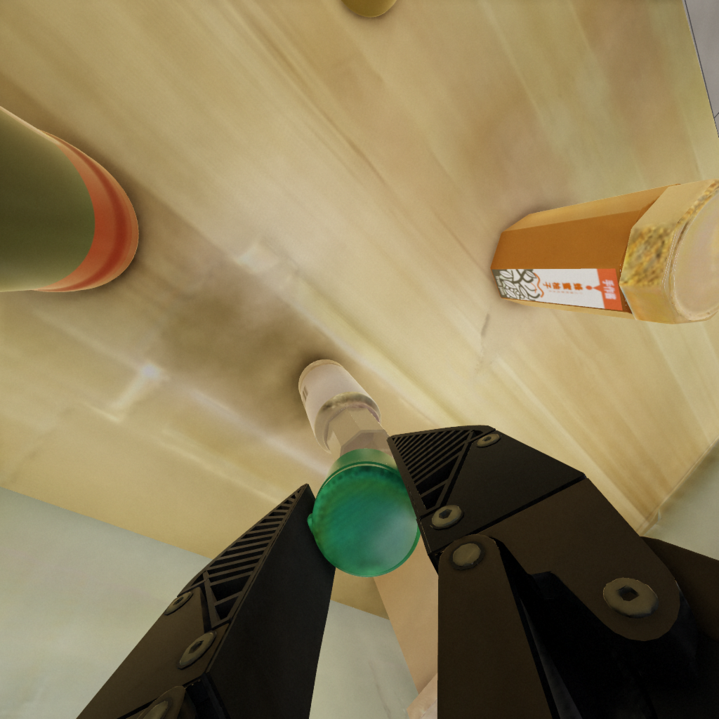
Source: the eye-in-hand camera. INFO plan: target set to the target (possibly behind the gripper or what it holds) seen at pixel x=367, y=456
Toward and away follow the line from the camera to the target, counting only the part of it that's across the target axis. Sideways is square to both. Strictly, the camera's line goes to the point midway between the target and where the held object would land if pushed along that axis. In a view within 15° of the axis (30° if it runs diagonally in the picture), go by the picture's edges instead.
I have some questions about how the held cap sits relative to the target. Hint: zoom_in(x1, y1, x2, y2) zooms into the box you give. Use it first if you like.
zoom_in(290, 360, 500, 570)
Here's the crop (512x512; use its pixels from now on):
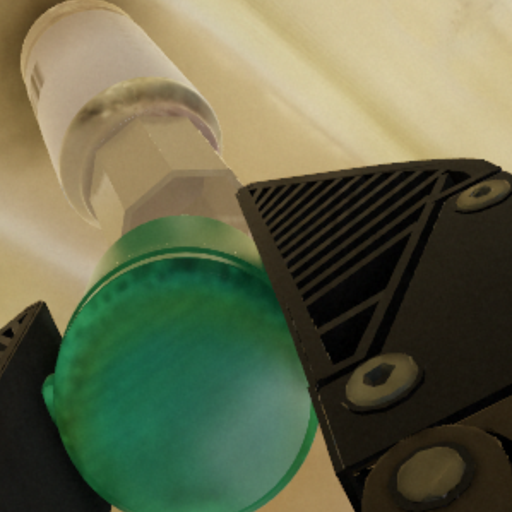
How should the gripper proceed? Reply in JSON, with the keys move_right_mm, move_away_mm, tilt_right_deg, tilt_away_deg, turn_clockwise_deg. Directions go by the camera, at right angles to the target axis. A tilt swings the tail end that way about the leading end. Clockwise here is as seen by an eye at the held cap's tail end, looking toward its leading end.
{"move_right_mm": 7.4, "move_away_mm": -1.2, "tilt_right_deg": 8, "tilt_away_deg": 25, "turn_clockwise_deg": 0}
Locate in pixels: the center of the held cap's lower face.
(185, 317)
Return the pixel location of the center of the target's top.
(190, 234)
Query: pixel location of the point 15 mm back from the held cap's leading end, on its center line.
(185, 358)
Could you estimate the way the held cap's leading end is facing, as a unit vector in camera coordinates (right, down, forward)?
[0.02, 0.04, 1.00]
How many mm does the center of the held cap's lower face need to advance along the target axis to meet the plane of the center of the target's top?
15 mm
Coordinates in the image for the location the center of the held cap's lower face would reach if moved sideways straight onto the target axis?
(222, 287)
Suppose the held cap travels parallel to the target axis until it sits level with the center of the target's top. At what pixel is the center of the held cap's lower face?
(157, 261)
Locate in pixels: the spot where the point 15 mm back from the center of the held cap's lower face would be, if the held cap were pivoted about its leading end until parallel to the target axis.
(219, 386)
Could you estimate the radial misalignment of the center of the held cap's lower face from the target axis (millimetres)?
8 mm
